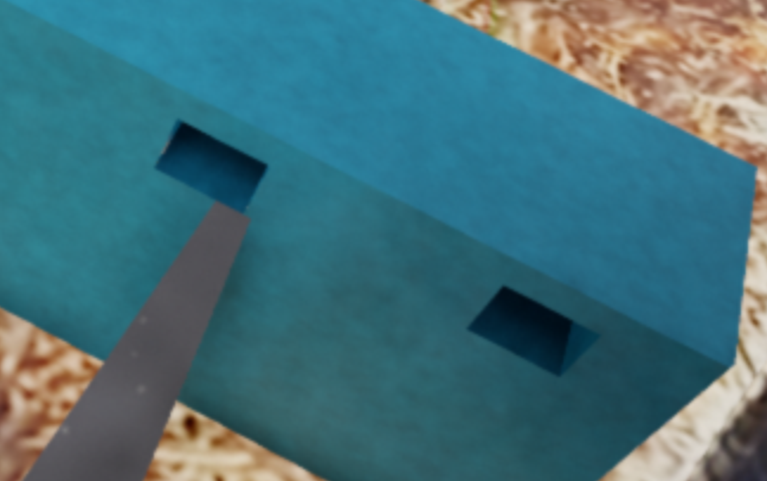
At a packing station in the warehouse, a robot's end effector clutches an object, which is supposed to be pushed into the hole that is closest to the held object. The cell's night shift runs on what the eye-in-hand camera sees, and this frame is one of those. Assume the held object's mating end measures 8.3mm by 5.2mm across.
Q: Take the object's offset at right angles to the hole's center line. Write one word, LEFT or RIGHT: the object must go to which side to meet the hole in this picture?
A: LEFT

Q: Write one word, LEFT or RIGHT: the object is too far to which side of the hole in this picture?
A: RIGHT

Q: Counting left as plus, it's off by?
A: -4.2 mm

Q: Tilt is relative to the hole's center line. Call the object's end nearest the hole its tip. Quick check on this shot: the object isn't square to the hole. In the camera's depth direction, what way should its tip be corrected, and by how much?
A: Away from the camera, 5°
